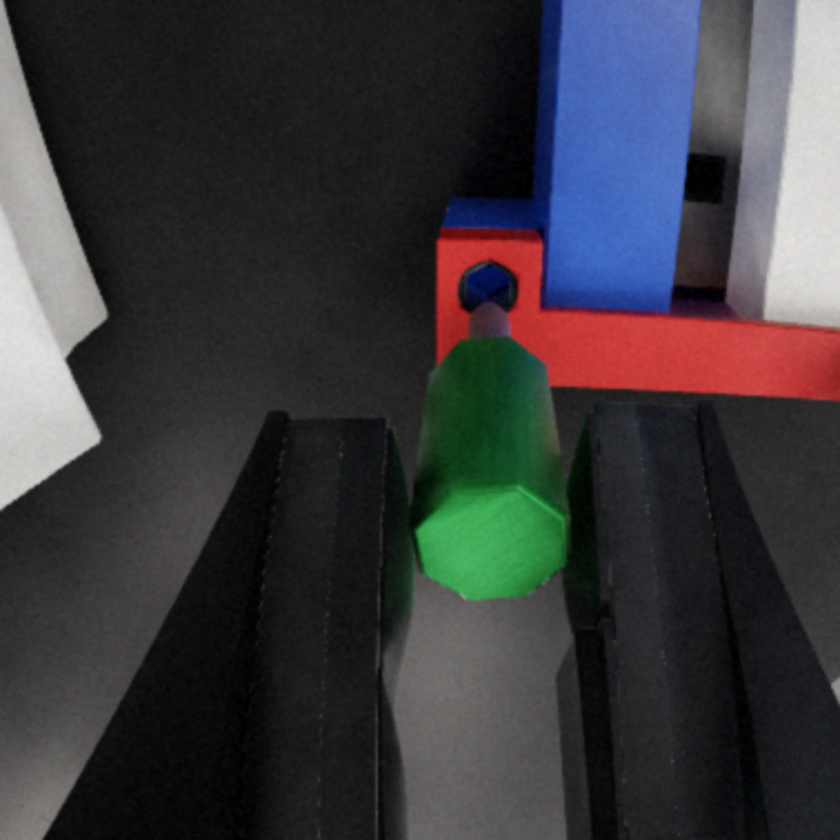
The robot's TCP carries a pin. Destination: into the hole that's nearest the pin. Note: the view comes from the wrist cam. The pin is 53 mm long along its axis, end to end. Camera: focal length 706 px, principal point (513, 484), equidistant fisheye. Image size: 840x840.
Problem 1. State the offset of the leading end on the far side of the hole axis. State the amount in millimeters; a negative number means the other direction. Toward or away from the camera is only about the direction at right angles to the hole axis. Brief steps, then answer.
Leading end at (488, 309), hole at (488, 290)
Gap along the axis ≈ 3.1 mm
Pushed straight in, it lands at (488, 303)
Its miss has a component of 13.2 px away from the camera
Scale that way ≈ 6.14 px/mm
Offset = 13.2 / 6.14 = 2.1 mm
Answer: 2.1

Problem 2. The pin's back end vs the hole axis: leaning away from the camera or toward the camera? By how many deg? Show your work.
Leading end at (488, 309)
50 mm back along its center line: (491, 527)
If it were straight, that would be at (490, 485)
The difference has a component of 43.6 px away from the camera
At about 9.32 px/mm, that's 43.6 / 9.32 = 4.7 mm
Its back end leans asin(4.7 / 50) = 5° that way, so its leading end points toward the camera
Answer: Away, 5°

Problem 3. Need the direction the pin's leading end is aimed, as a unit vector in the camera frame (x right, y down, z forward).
[-0.03, -0.60, 0.80]
